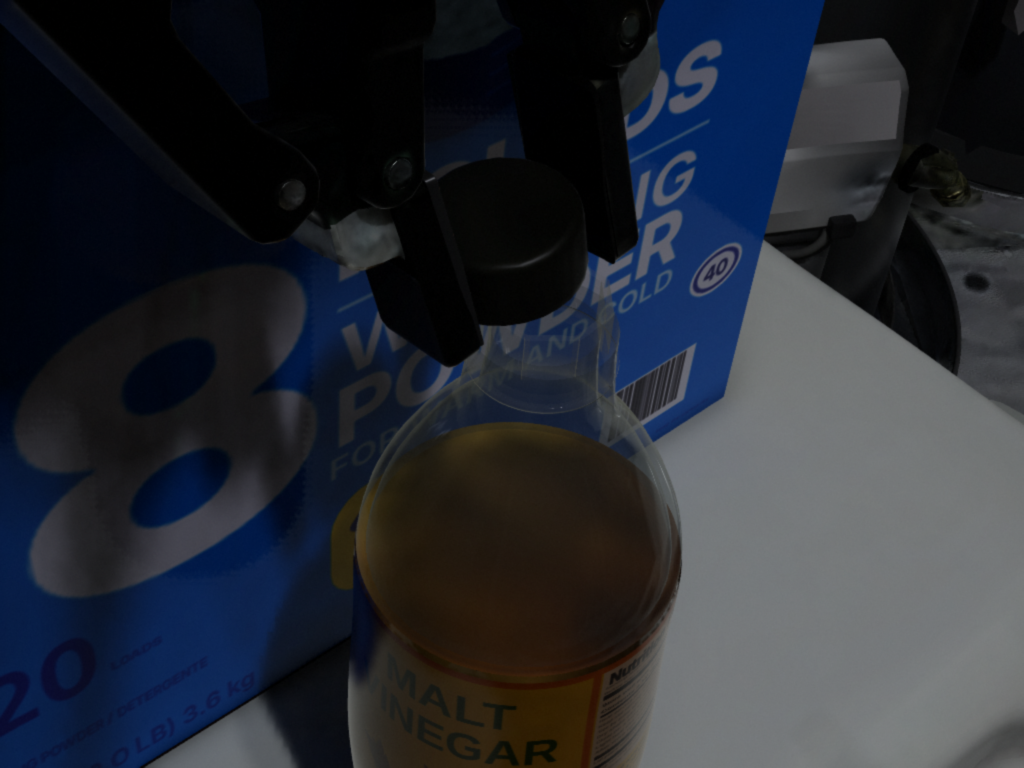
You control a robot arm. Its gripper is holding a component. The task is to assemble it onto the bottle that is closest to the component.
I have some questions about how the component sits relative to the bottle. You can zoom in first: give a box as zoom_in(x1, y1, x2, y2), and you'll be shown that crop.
zoom_in(320, 120, 690, 490)
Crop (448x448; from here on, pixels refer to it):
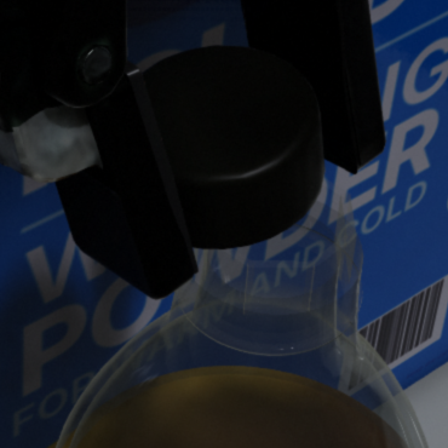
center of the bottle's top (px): x=275, y=213
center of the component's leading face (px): x=222, y=175
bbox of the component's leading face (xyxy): [120, 105, 325, 250]
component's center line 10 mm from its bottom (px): x=217, y=125
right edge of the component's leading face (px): x=325, y=176
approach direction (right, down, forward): [-0.07, 0.71, 0.70]
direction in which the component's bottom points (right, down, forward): [0.07, 0.65, 0.76]
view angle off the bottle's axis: 49°
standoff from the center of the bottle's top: 3.7 mm
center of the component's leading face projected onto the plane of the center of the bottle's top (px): x=220, y=194
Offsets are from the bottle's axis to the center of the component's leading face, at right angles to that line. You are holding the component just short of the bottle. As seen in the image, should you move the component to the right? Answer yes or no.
Yes
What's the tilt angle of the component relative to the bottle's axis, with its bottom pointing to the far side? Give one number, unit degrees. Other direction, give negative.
6
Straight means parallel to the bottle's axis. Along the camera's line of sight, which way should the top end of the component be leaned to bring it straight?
Away from the camera
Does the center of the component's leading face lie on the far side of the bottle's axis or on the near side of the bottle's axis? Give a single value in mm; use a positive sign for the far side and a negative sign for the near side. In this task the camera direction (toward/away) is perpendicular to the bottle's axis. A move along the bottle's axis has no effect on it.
3.0
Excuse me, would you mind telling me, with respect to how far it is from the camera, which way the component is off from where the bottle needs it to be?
Too far from the camera
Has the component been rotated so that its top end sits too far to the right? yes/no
no
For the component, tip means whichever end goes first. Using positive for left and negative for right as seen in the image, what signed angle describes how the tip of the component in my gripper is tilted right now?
-8°
